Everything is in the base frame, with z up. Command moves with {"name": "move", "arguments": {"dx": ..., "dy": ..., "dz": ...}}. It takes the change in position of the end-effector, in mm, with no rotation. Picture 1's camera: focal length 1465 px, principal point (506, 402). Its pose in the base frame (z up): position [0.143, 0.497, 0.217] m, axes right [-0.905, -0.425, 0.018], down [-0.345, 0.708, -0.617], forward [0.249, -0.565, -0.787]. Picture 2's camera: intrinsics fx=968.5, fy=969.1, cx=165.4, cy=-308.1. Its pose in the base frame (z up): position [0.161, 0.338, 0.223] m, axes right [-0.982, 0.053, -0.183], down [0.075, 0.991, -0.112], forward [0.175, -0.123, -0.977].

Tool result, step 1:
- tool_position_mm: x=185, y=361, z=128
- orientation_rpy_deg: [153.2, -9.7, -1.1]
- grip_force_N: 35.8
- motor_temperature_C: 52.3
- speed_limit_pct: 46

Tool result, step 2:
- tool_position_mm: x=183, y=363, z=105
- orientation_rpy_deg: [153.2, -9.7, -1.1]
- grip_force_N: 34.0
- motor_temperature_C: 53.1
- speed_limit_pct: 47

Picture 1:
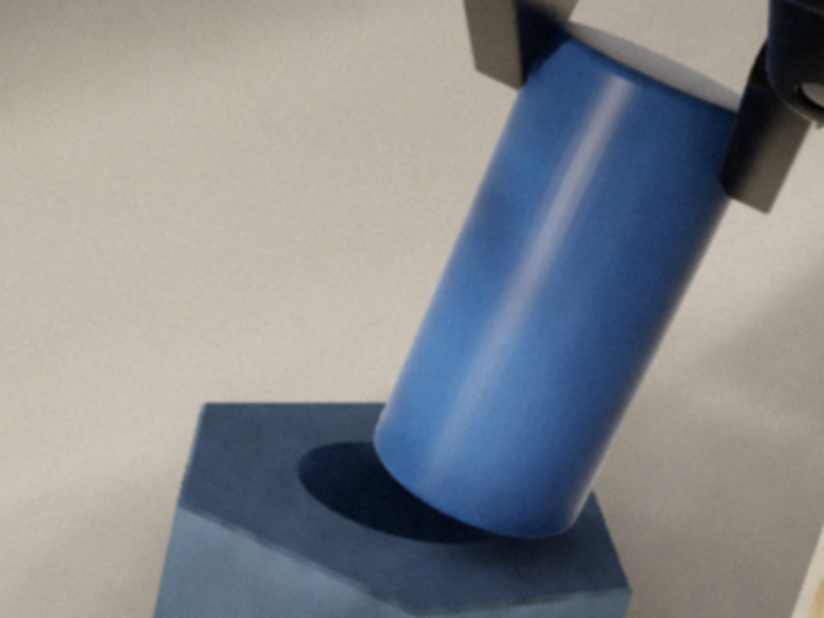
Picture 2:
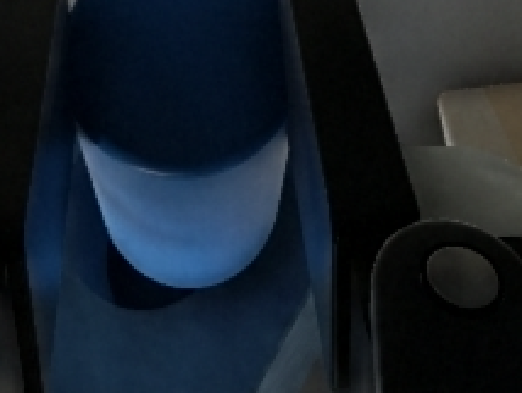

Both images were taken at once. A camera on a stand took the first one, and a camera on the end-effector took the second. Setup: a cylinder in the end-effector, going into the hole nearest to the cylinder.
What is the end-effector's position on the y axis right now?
363
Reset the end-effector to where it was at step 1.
{"name": "move", "arguments": {"dx": 2, "dy": -2, "dz": 23}}
